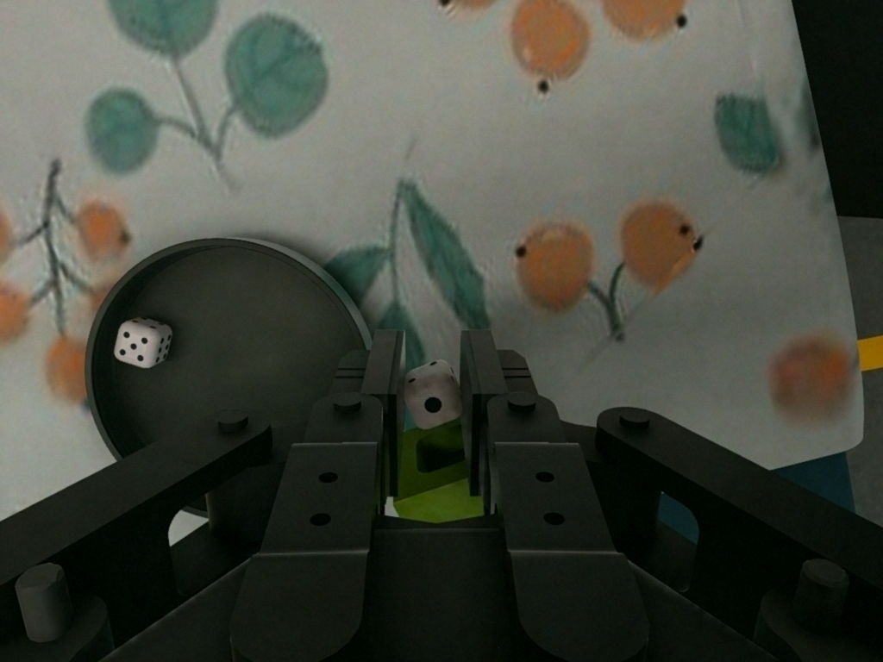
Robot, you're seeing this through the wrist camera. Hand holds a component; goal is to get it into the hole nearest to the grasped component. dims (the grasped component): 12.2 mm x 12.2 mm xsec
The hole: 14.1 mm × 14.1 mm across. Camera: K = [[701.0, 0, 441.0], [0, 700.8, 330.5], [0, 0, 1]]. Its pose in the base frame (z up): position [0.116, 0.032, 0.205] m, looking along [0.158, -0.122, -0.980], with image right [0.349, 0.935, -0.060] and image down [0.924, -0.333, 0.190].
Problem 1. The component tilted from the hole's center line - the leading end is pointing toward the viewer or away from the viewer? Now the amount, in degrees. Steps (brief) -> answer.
Leading end at (442, 415)
10 mm back along its center line: (426, 379)
If it were straight, that would be at (427, 382)
The difference has a component of 3.8 px away from the viewer
At about 2.21 px/mm, that's 3.8 / 2.21 = 1.7 mm
Its back end leans asin(1.7 / 10) = 10° that way, so its leading end points toward the viewer
Answer: 10 degrees toward
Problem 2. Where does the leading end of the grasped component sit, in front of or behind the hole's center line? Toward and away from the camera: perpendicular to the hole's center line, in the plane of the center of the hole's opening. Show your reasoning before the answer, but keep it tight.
Leading end at (442, 415), hole at (444, 447)
Gap along the axis ≈ 6.4 mm
Pushed straight in, it lands at (452, 436)
Its miss has a component of 6.9 px away from the viewer
Scale that way ≈ 2.47 px/mm
Offset = 6.9 / 2.47 = 2.8 mm
Answer: behind
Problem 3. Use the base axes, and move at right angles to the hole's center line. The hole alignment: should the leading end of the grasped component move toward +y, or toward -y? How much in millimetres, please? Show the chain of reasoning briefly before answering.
Move to the right ≈ -2.9 mm, along [-0.06, 0.98, -0.19]
Move away from the viewer ≈ -2.8 mm, along [-0.31, -0.20, -0.93]
y: -2.9 × 0.98 + -2.8 × -0.2 = -2.3 mm
Answer: 2.3 mm -y
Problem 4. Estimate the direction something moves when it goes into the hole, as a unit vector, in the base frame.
[0.95, 0.00, -0.32]
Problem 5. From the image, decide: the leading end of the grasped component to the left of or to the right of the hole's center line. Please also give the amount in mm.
2.9 mm right
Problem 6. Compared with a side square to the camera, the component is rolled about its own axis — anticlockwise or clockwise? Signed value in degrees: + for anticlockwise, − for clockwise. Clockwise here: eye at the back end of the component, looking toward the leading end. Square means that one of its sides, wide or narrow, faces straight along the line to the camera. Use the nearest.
-9
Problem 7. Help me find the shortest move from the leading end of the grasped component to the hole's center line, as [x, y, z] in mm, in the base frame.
[1.1, -2.3, 3.2]
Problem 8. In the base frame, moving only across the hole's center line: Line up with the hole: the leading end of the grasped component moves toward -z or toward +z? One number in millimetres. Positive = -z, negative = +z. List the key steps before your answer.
Move to the right ≈ -2.9 mm, along [-0.06, 0.98, -0.19]
Move away from the viewer ≈ -2.8 mm, along [-0.31, -0.20, -0.93]
z: -2.9 × -0.19 + -2.8 × -0.93 = 3.2 mm
Answer: -3.2
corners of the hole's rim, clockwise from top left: (415, 439), (469, 420), (475, 456), (417, 476)
